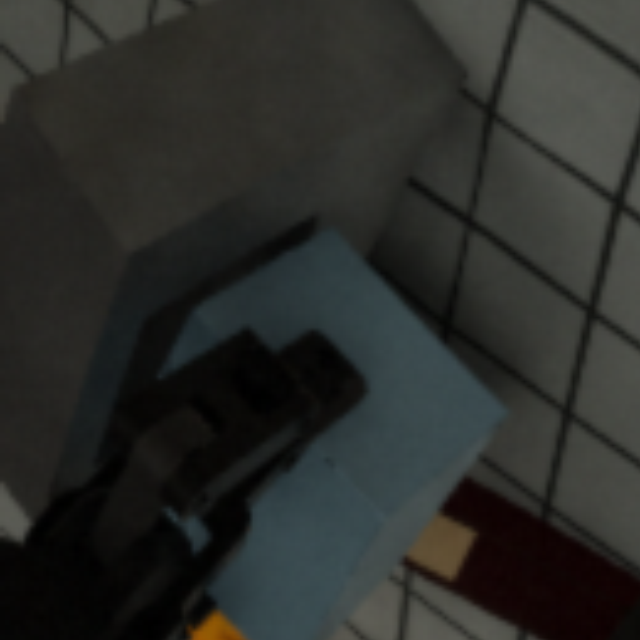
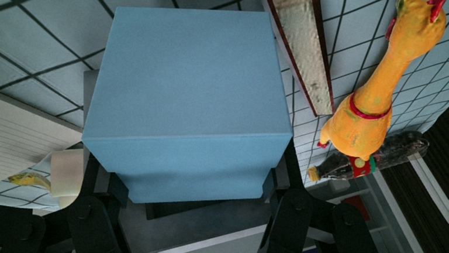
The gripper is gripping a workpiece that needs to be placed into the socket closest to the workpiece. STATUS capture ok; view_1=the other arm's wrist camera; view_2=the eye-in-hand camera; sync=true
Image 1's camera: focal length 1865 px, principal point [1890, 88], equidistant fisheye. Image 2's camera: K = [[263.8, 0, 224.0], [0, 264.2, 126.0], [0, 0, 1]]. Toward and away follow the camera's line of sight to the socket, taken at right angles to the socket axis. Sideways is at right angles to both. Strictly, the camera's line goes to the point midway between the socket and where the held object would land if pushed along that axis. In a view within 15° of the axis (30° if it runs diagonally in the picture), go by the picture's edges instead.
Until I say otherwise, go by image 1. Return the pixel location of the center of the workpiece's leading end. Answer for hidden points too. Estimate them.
[215, 350]
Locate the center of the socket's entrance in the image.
[204, 338]
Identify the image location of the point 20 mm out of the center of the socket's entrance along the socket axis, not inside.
[250, 396]
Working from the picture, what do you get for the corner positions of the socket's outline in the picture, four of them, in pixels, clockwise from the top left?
[146, 313], [325, 207], [253, 359], [90, 471]
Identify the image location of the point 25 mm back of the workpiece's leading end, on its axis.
[276, 419]
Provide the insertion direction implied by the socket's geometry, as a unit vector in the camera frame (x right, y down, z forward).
[-0.66, -0.71, -0.24]
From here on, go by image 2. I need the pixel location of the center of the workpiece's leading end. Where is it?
[198, 146]
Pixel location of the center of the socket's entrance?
[197, 150]
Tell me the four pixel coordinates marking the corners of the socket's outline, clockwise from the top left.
[135, 113], [237, 96], [268, 191], [146, 220]
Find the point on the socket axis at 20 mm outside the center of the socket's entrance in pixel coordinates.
[196, 136]
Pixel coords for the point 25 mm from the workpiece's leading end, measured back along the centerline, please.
[196, 124]
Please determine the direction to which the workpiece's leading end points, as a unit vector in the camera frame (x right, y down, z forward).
[-0.05, 0.54, 0.84]
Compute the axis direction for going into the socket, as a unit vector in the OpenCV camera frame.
[-0.06, 0.48, 0.88]
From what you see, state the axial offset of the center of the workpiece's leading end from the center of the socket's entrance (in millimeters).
4.2
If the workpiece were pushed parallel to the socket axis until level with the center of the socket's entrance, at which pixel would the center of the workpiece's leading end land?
[198, 149]
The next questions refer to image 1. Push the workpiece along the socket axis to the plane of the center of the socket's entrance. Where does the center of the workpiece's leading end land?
[206, 338]
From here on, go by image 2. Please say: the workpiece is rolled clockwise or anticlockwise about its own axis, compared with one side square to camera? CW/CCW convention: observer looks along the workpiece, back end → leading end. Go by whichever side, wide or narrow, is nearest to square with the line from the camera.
clockwise
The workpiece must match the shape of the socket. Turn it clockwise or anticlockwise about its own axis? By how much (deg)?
11 degrees anticlockwise
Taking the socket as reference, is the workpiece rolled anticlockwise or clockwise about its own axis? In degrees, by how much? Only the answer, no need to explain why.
11 degrees clockwise
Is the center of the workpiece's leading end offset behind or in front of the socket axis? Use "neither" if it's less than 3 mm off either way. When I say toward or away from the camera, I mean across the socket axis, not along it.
neither
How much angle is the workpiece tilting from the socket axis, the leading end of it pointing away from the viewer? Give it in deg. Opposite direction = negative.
-4
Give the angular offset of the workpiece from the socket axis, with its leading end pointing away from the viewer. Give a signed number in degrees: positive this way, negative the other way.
-4
